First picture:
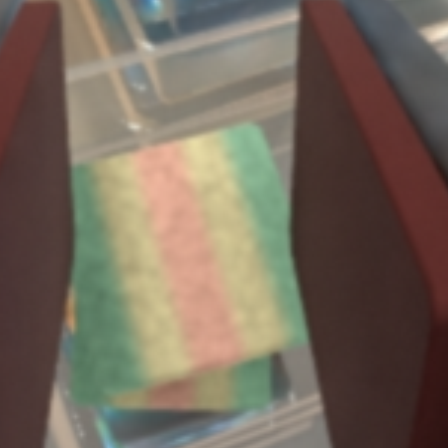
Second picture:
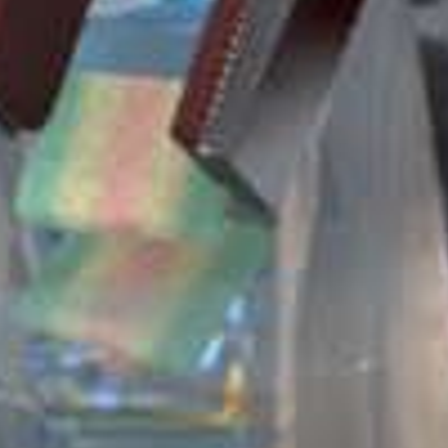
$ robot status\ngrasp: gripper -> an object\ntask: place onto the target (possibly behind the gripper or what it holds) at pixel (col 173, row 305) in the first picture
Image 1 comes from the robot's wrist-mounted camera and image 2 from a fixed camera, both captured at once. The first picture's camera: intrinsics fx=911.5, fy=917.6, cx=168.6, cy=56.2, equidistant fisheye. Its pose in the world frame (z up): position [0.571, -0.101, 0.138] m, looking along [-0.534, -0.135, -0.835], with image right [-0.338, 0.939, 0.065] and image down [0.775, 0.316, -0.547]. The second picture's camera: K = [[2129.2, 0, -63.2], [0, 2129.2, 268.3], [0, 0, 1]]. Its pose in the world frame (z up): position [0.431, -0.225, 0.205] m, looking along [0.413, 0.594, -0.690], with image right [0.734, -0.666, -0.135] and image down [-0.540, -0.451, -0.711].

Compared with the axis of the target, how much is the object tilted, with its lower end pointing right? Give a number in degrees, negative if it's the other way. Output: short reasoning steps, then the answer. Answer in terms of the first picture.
Lower end at [184, 259]
10 mm back along its center line: [186, 215]
If it were straight, that would be at [194, 216]
The difference has a component of 8.3 px left
At about 12.35 px/mm, that's 8.3 / 12.35 = 0.7 mm
Its tail end leans asin(0.7 / 10) = 4° that way, so its lower end points right
Answer: +4
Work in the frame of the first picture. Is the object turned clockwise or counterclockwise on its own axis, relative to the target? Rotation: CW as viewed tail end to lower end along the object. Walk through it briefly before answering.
Across its lower end, its midline runs from [74, 287] to [292, 230]
Matched to the target, that would run from [71, 257] to [298, 259]
So it's rolled about 16° counterclockwise
Answer: counterclockwise
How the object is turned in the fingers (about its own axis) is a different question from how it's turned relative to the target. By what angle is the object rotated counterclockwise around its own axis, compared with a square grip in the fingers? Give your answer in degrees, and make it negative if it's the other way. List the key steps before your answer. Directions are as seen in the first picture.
Across its lower end, its midline runs from [74, 287] to [292, 230]
Square in the fingers, that would run from [71, 259] to [298, 257]
So it's rolled about 15° counterclockwise
Answer: +15
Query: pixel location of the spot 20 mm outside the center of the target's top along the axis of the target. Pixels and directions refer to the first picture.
[189, 234]
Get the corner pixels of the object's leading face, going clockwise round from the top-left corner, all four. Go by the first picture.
[49, 182], [257, 132], [330, 337], [102, 400]
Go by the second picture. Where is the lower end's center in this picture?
[132, 164]
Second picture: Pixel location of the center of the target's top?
[142, 267]
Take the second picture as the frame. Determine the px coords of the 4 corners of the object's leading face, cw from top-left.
[51, 86], [246, 103], [220, 249], [12, 227]
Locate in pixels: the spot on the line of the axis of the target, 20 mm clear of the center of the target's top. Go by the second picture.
[128, 125]
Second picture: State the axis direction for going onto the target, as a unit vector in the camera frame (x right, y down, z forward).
[0.13, 0.71, 0.69]
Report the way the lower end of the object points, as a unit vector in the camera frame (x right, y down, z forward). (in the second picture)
[0.08, 0.69, 0.72]
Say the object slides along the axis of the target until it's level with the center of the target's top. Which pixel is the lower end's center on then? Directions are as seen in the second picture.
[142, 265]
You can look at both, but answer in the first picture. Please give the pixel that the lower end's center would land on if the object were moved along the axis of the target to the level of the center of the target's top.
[173, 307]
